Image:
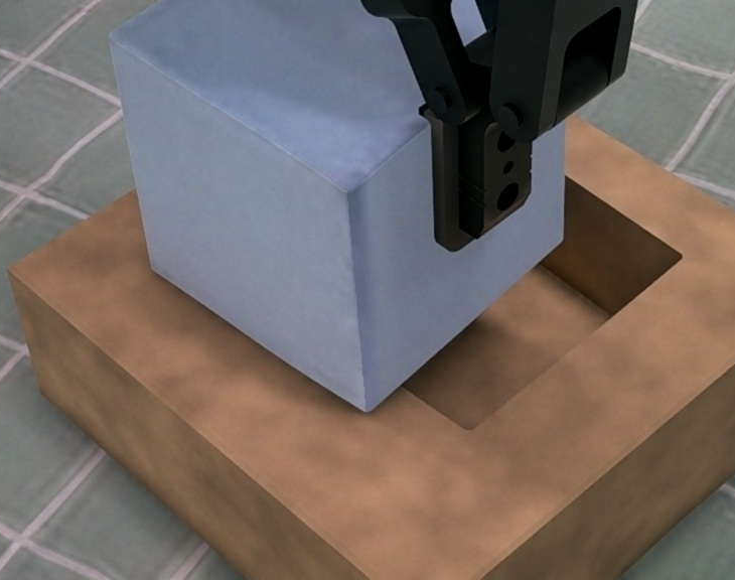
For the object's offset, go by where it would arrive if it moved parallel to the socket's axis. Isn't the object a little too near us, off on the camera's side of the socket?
No

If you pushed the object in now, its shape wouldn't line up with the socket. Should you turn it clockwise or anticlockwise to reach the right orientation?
Turn it clockwise.

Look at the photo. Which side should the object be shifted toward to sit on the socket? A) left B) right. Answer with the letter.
B

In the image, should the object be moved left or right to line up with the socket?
Right

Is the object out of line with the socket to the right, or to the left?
left
